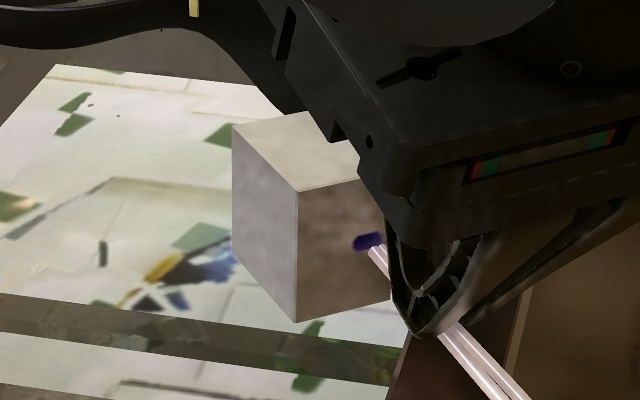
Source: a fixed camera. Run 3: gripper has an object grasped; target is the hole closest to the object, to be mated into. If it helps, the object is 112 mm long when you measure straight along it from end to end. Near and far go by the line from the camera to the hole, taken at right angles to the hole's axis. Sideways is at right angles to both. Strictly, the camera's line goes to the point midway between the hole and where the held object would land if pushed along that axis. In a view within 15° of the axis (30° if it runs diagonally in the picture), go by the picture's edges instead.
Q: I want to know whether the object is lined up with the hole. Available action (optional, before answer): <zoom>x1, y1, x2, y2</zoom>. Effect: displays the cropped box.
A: <zoom>330, 180, 430, 280</zoom>
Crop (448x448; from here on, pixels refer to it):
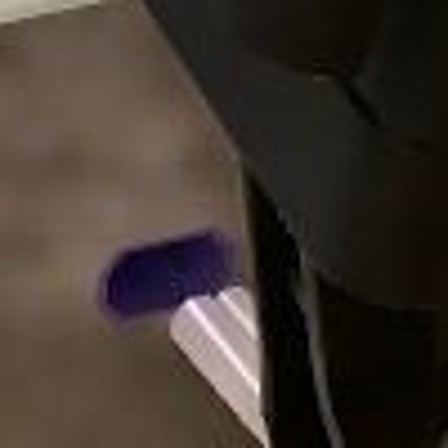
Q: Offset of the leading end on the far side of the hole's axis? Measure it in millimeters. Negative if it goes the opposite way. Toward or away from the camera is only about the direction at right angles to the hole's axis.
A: 3
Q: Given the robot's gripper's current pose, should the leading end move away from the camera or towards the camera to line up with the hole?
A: Towards
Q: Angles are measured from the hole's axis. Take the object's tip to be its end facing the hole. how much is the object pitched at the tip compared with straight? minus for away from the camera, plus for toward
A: +7°
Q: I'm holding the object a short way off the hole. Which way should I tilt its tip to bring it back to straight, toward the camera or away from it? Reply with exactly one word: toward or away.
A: away
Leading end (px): (211, 315)
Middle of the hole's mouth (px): (165, 276)
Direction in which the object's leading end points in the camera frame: [-0.48, -0.54, 0.70]
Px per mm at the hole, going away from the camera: 14.6
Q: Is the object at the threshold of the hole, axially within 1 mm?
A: Yes
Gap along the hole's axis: 1 mm
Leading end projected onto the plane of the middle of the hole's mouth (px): (203, 308)
